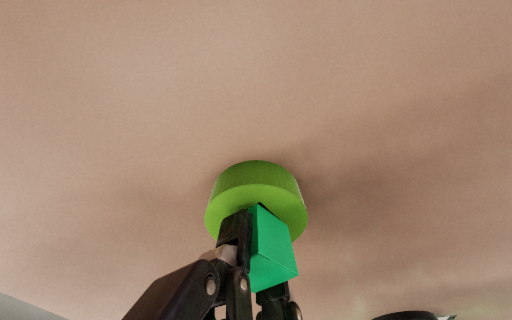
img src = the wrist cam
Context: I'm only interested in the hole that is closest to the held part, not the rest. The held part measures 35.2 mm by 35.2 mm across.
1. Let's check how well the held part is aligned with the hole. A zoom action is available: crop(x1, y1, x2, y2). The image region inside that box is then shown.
crop(200, 190, 330, 320)
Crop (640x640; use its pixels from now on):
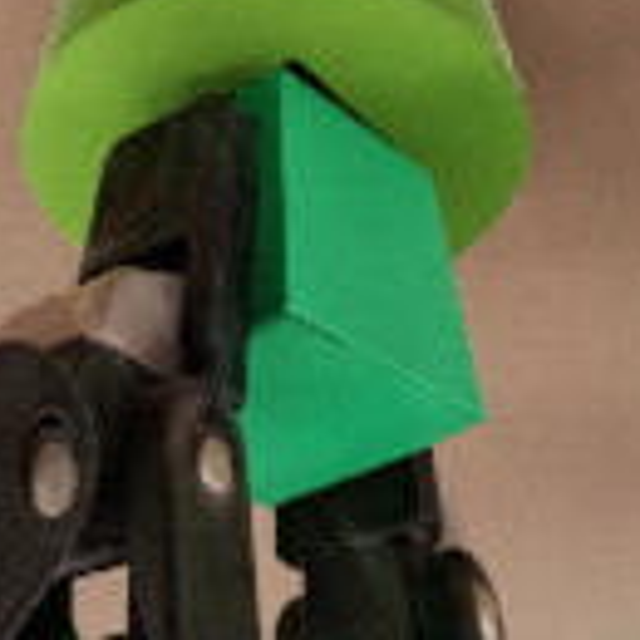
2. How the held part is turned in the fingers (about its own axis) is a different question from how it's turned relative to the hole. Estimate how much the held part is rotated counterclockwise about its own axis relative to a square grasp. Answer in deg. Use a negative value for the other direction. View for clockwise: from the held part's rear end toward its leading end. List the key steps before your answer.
Across its leading end, its midline runs from (201, 227) to (359, 121)
Square in the fingers, that would run from (192, 221) to (368, 128)
So it's rolled about 7° counterclockwise
So: +7
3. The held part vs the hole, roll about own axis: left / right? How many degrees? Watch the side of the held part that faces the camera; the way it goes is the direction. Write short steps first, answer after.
Across its leading end, its midline runs from (201, 227) to (359, 121)
Matched to the hole, that would run from (194, 222) to (366, 127)
So it's rolled about 5° left
So: 5 degrees left
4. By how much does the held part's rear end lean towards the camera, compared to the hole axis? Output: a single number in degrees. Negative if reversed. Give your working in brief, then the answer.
If it were straight, the held part would be seen about 53° from end-on
It's seen about 53° from end-on
Its rear end leans 53 - 53 = 0°
So: 0
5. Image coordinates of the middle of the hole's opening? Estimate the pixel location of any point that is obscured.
(276, 169)
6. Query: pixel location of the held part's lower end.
(277, 177)
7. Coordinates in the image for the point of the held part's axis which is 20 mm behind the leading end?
(281, 301)
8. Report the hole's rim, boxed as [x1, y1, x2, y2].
[118, 56, 431, 261]
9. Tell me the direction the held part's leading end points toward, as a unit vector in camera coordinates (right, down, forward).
[-0.03, -0.51, 0.86]
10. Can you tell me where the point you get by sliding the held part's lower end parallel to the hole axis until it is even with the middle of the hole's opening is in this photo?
(276, 162)
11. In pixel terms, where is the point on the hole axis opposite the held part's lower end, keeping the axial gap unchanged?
(276, 183)
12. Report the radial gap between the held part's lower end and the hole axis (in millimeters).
1.7
